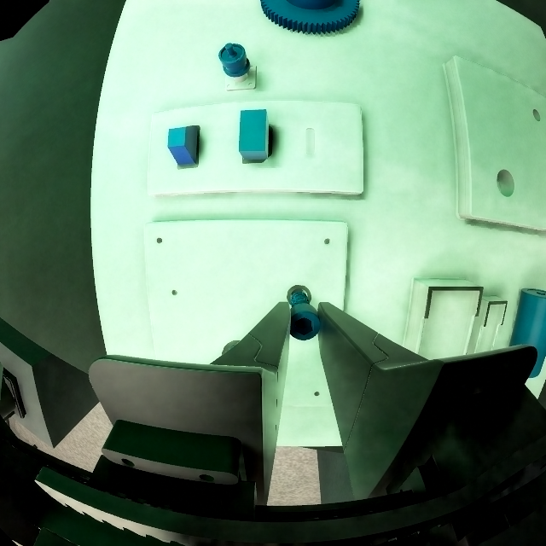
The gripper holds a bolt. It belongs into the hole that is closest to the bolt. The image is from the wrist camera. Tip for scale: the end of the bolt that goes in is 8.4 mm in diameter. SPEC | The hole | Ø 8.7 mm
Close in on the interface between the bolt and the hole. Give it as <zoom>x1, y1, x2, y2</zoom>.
<zoom>240, 240, 340, 340</zoom>
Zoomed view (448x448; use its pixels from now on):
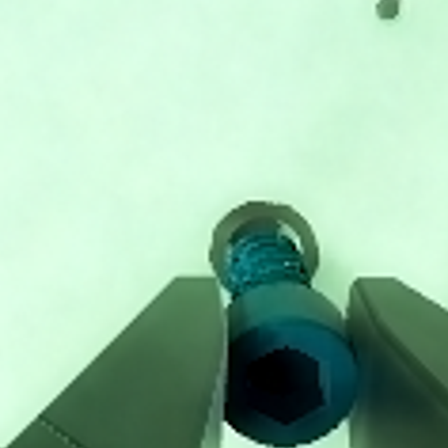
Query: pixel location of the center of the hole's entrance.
(263, 253)
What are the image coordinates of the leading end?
(264, 265)
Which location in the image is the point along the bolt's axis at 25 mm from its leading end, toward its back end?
(281, 372)
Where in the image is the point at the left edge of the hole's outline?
(226, 257)
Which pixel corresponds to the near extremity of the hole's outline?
(259, 217)
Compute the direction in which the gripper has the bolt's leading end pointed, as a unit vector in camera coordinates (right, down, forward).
[0.03, -0.29, 0.96]
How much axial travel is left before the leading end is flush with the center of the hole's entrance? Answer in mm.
12.2 mm
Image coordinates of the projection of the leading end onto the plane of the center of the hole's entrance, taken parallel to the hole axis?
(261, 236)
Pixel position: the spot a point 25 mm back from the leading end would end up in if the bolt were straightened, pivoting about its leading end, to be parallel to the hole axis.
(272, 344)
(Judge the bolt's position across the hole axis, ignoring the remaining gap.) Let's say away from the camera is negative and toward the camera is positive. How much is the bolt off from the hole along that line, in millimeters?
+2.2 mm
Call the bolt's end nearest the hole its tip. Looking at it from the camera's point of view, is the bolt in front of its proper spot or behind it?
front
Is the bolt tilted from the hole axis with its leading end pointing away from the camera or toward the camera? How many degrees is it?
Toward, 6°
